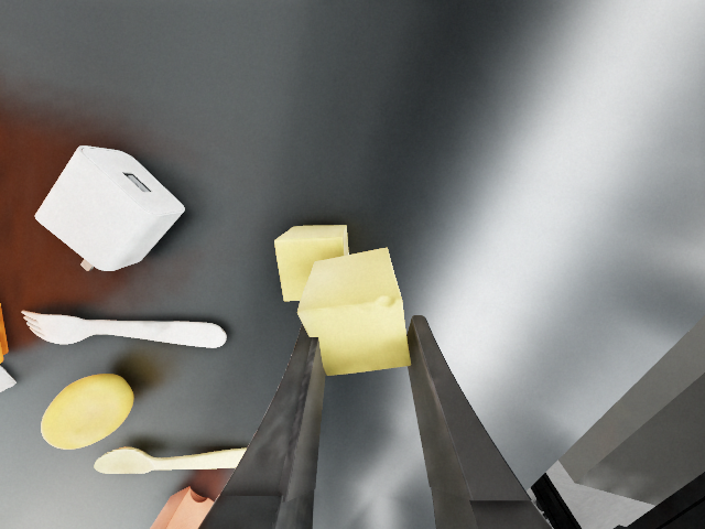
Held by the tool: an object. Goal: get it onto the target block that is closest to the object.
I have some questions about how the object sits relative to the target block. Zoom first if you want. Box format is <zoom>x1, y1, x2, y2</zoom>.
<zoom>270, 160, 520, 410</zoom>
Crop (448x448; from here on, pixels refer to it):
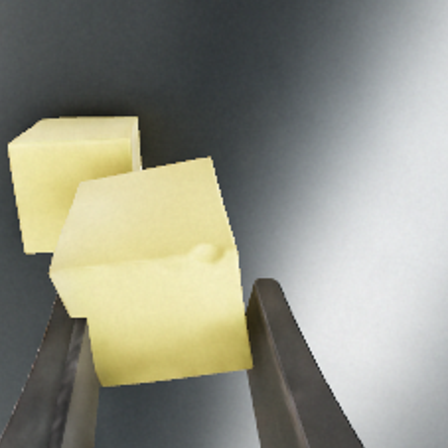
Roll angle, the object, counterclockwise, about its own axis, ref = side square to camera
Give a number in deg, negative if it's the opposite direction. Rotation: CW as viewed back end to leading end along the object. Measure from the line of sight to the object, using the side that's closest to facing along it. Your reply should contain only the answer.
+12.6
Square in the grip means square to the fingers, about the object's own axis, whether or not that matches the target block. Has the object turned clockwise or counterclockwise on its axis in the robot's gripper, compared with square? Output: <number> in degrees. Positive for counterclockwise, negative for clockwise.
+10.4
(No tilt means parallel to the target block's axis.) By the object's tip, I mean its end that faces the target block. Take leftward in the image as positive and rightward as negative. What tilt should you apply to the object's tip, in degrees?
-4.9°
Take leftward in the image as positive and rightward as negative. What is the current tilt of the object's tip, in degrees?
4.9°
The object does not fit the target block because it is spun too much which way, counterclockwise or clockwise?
counterclockwise
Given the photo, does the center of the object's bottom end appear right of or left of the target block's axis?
right
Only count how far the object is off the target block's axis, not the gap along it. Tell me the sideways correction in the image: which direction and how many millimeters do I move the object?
Left, 24.2 mm
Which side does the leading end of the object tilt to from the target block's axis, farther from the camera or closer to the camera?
closer
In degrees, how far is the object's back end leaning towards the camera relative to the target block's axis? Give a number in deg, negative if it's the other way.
-11.5
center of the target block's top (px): (74, 200)
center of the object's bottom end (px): (159, 223)
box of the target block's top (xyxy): [6, 139, 136, 254]
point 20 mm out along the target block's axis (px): (56, 229)
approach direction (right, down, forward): [0.04, -0.32, 0.95]
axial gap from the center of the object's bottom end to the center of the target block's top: 7.3 mm
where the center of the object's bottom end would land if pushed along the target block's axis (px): (159, 213)
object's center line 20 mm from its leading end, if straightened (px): (157, 260)
